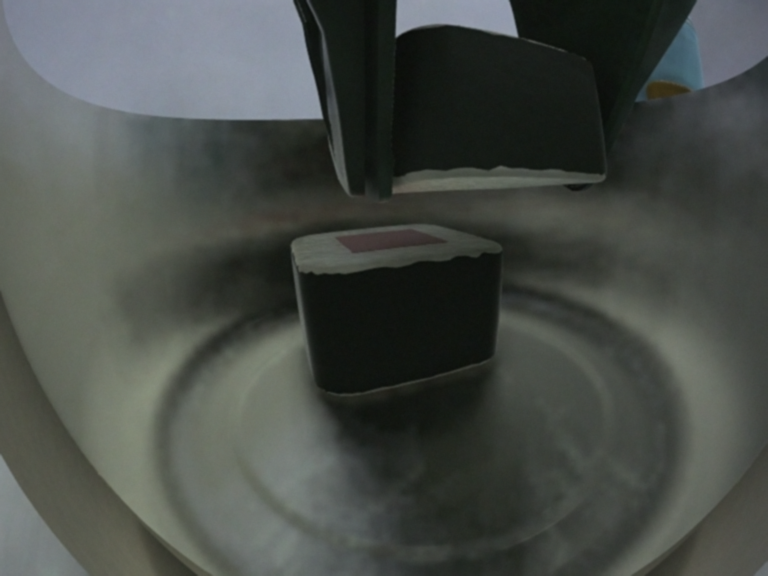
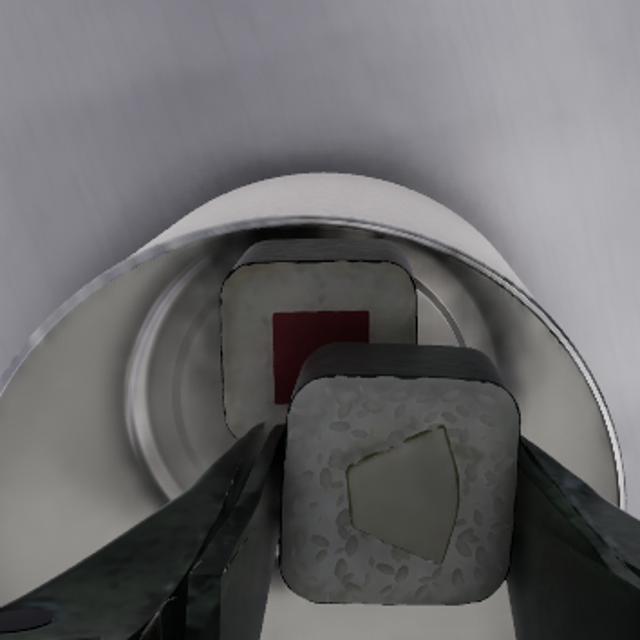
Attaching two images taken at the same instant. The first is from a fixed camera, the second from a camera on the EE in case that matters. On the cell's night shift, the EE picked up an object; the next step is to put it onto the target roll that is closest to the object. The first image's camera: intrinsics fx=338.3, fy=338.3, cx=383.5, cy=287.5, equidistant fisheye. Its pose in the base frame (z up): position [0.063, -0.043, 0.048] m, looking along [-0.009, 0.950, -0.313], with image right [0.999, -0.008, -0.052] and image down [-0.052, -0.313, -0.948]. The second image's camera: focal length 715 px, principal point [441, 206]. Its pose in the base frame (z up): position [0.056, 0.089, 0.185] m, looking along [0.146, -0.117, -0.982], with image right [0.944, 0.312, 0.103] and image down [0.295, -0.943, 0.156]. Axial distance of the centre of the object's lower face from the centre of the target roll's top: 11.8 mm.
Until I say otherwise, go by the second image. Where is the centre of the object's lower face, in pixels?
[396, 440]
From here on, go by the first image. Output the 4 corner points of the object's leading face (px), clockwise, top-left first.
[360, 196], [420, 177], [624, 182], [505, 189]
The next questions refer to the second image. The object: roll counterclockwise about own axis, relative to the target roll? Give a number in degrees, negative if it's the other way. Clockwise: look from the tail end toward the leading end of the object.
-4
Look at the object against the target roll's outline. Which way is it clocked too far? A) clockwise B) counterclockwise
A
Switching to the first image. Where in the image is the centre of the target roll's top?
[384, 238]
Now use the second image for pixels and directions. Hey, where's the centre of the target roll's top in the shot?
[319, 356]
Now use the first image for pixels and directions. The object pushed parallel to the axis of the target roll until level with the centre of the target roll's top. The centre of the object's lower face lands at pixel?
[480, 242]
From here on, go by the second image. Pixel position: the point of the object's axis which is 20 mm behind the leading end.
[400, 484]
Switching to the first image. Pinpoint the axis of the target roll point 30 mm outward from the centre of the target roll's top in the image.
[377, 106]
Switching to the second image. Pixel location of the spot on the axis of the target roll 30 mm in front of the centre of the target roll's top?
[308, 418]
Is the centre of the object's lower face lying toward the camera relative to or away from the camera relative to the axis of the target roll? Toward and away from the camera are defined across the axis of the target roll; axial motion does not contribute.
Away
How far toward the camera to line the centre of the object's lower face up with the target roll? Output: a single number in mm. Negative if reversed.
13.5
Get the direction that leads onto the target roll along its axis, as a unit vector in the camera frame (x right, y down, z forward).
[-0.10, -0.16, 0.98]
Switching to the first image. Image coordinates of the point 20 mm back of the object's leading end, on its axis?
[470, 91]
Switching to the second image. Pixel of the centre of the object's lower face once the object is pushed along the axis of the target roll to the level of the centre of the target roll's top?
[394, 415]
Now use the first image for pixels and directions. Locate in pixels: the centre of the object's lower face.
[480, 185]
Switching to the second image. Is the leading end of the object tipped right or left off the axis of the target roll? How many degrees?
Right, 1 degree
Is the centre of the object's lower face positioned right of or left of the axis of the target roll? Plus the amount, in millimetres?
Right, 16.7 mm
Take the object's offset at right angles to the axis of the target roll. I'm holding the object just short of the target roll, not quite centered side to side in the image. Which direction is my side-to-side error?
Rightward.
